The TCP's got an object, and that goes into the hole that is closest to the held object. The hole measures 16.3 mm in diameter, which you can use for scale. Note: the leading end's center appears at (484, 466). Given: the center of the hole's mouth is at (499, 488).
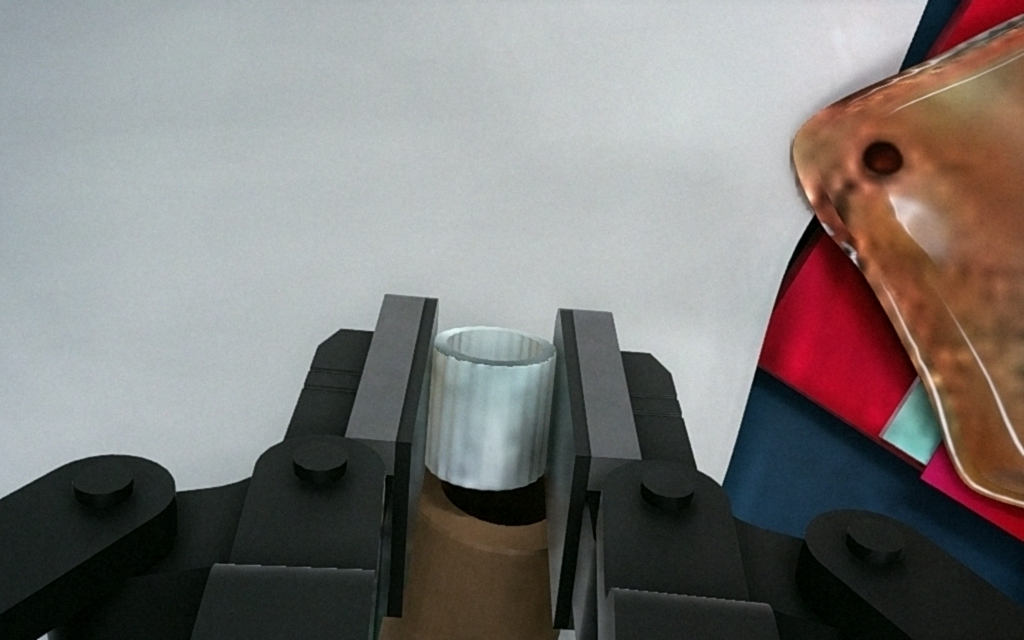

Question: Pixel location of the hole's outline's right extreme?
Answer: (557, 502)
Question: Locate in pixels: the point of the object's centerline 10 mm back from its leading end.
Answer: (490, 393)
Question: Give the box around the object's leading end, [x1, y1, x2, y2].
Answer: [423, 442, 545, 493]
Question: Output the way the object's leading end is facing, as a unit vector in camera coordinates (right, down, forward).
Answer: [-0.09, 0.95, 0.29]
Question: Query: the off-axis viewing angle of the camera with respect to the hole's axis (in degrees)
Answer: 56.0
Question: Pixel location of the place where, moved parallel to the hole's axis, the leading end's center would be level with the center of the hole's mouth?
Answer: (472, 514)
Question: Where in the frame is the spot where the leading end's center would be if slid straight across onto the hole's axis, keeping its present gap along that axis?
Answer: (510, 442)
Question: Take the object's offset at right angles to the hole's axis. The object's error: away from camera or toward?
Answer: Toward the camera.
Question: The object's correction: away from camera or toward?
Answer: Away from the camera.
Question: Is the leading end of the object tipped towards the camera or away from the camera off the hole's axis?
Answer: towards
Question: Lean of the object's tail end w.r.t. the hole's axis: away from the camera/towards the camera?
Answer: away
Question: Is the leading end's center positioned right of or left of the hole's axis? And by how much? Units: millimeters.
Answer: 2.7 mm left
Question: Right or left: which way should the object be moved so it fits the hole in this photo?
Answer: right
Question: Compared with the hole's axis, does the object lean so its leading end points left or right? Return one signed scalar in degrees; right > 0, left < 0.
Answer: 7.5
